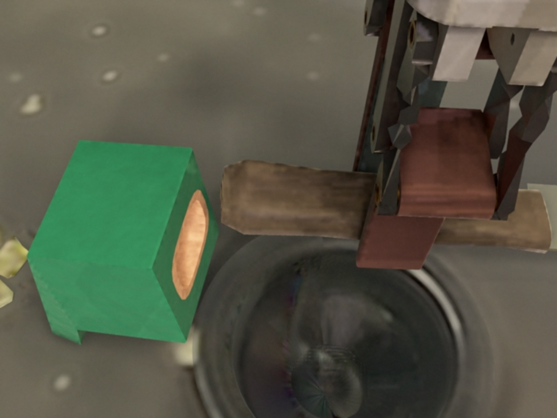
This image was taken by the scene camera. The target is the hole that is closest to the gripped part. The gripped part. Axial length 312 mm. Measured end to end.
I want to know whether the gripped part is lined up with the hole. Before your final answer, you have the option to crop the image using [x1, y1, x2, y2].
[60, 50, 400, 390]
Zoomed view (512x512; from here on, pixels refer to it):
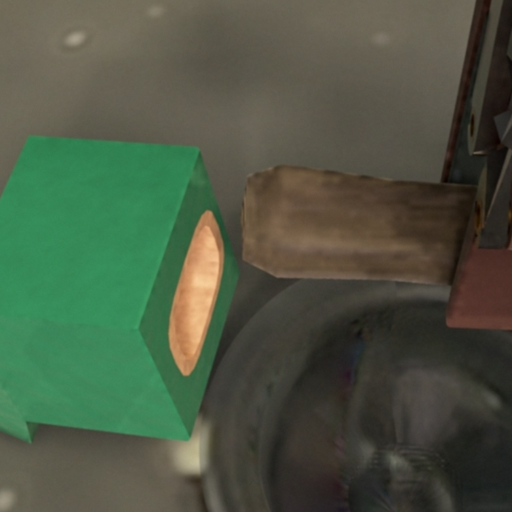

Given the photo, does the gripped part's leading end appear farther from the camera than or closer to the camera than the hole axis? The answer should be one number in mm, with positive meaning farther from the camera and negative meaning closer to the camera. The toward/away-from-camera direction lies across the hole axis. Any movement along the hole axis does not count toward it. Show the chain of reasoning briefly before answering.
Leading end at [240, 216], hole at [197, 292]
Gap along the axis ≈ 7.9 mm
Pushed straight in, it lands at [205, 213]
Its miss has a component of 0.2 px farther from the camera
Scale that way ≈ 1.52 px/mm
Offset = 0.2 / 1.52 = 0.1 mm
So: 0.1

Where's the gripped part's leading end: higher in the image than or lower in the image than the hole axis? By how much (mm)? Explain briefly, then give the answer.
Leading end at [240, 216], hole at [197, 292]
Gap along the axis ≈ 7.9 mm
Pushed straight in, it lands at [205, 213]
Its miss has a component of 79.0 px up in the image
Scale that way ≈ 4.66 px/mm
Offset = 79.0 / 4.66 = 17.0 mm
So: 17.0 mm higher

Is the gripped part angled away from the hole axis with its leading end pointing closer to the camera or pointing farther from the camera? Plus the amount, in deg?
18 degrees closer

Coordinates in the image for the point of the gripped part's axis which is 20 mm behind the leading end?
[333, 224]

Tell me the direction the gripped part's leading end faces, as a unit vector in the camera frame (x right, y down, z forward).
[-0.99, -0.08, -0.09]

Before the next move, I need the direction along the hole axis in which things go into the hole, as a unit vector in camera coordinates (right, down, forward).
[-0.97, -0.08, 0.23]

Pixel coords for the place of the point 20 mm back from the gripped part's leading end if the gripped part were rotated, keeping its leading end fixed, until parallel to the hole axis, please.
[331, 223]
